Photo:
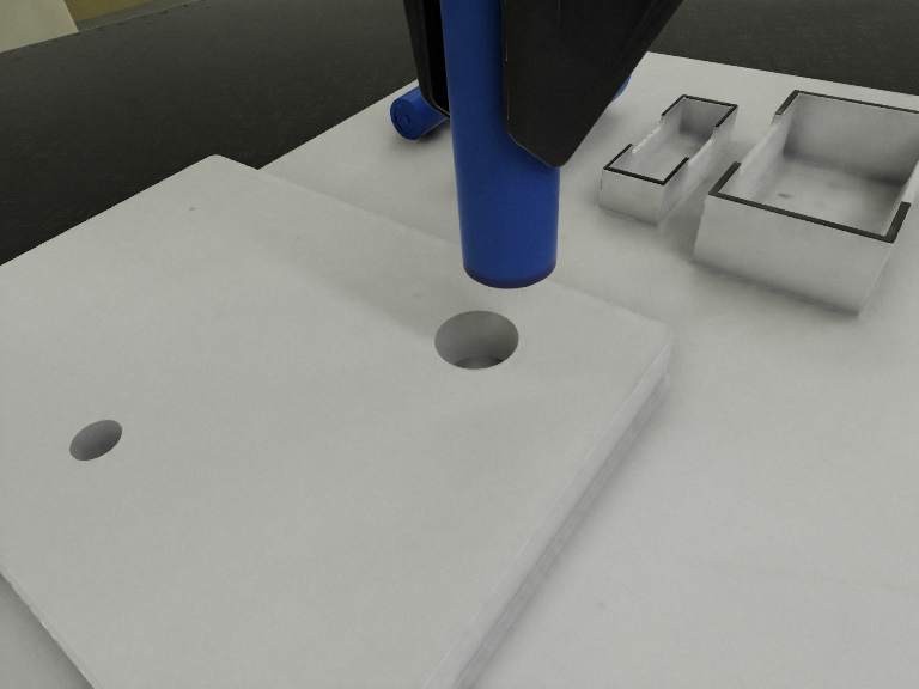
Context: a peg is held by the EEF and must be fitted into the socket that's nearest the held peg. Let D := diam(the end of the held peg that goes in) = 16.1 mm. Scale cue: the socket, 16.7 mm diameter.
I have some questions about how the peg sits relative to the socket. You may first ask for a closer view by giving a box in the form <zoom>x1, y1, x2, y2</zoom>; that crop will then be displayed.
<zoom>270, 130, 750, 610</zoom>
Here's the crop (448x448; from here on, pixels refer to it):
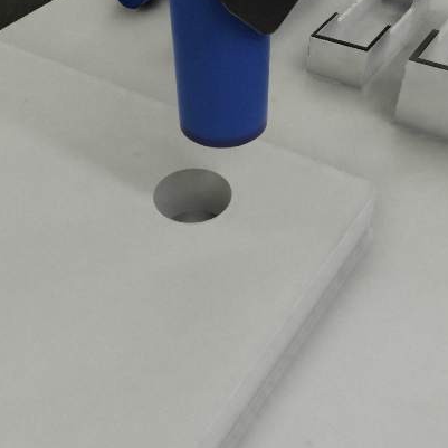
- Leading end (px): (223, 122)
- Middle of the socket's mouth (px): (192, 194)
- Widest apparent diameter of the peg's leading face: 87 px
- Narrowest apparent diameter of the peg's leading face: 52 px
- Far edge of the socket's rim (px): (191, 168)
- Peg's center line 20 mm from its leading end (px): (220, 20)
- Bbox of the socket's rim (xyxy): [153, 168, 231, 222]
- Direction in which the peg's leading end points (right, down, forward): [0.07, 0.73, 0.68]
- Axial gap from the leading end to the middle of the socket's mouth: 22 mm
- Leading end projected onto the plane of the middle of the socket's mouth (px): (225, 206)
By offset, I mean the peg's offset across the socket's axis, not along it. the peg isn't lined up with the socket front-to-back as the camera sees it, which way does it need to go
back, away from the camera
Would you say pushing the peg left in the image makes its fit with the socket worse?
No
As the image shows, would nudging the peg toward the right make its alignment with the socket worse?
Yes
